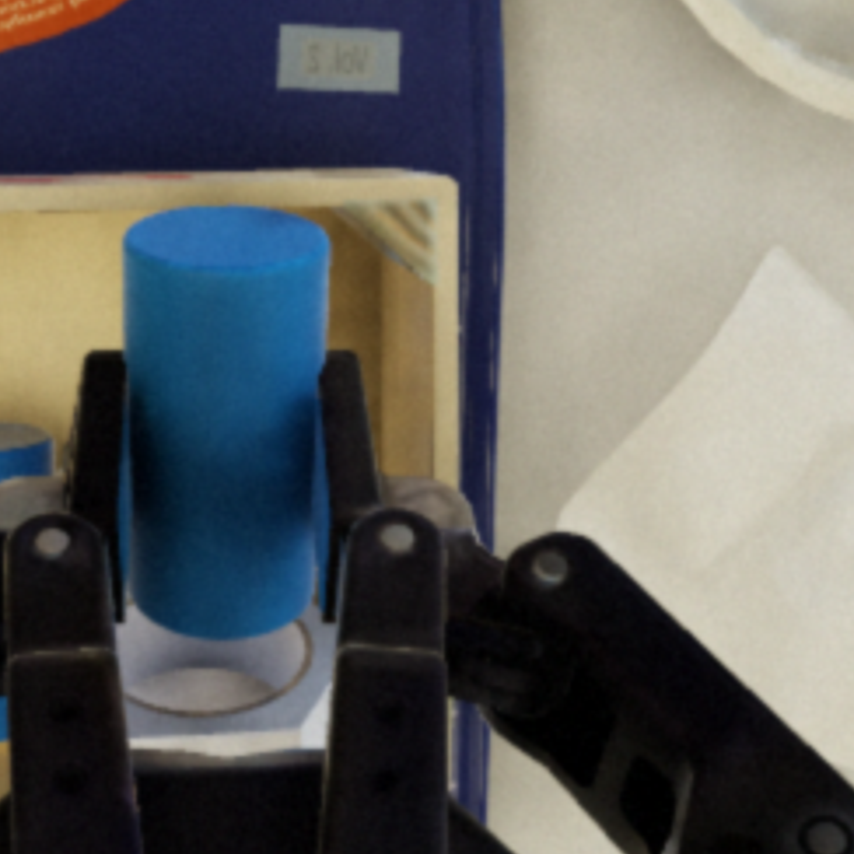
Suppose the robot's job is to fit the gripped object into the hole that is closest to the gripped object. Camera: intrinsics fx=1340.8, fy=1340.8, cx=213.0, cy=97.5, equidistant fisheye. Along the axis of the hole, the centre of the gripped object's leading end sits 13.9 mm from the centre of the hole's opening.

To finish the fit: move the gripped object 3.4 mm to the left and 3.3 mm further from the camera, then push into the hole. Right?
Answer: Yes. It's already straight, so go ahead.
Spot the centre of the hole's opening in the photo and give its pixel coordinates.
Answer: [200, 646]
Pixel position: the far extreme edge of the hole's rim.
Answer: [201, 589]
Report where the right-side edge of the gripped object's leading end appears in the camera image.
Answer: [314, 589]
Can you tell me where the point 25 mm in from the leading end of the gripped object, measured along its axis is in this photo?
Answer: [223, 453]
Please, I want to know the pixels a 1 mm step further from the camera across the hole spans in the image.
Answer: 3.5
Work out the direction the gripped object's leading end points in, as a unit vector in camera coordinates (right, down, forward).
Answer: [-0.01, 0.97, 0.22]
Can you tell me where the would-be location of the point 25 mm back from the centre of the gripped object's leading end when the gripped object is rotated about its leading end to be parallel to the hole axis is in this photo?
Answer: [221, 453]
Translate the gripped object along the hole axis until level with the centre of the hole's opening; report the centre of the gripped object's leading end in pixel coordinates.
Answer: [221, 658]
